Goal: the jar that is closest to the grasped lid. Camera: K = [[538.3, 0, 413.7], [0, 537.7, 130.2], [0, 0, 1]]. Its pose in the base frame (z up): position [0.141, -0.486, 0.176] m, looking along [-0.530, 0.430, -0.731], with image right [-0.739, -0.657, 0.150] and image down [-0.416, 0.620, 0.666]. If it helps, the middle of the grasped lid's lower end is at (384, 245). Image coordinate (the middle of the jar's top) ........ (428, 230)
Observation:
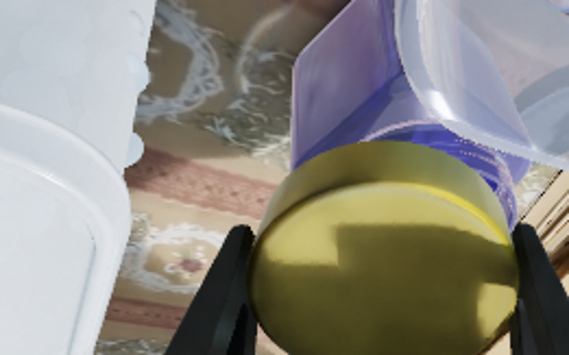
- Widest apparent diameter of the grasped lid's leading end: 247 px
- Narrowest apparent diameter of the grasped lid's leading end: 189 px
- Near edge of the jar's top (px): (420, 167)
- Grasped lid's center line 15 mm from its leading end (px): (384, 294)
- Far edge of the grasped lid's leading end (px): (399, 329)
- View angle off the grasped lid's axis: 41 deg
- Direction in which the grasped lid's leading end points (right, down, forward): [-0.03, -0.49, 0.87]
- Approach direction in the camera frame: [-0.15, -0.67, 0.73]
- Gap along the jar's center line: 1.65 cm
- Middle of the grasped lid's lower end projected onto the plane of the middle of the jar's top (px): (377, 192)
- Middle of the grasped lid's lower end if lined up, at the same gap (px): (439, 281)
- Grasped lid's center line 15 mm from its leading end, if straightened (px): (392, 303)
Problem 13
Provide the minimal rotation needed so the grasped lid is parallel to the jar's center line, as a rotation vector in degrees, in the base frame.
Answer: [-5, -13, 0]
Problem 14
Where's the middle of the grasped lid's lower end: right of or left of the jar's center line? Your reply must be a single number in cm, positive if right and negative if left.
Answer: -1.16
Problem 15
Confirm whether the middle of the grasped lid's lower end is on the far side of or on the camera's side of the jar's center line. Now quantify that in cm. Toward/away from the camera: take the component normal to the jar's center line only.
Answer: Camera's side, 1.97 cm
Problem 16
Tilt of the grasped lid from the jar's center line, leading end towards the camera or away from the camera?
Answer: Away
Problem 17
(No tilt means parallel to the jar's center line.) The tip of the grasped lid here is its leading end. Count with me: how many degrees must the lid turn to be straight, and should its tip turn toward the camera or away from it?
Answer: 14 degrees, toward the camera.
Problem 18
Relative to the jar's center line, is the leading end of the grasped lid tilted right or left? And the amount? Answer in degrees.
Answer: Right, 5 deg
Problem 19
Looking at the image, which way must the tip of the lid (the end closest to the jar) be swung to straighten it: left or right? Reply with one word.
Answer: left
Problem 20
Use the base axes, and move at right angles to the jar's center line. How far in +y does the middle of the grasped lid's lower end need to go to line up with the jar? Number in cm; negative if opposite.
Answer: 0.49
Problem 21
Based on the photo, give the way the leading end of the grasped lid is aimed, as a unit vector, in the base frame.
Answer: [-0.23, 0.09, -0.97]
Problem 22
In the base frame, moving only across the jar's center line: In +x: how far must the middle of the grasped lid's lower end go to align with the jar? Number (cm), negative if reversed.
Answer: -2.23
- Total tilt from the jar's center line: 14 deg
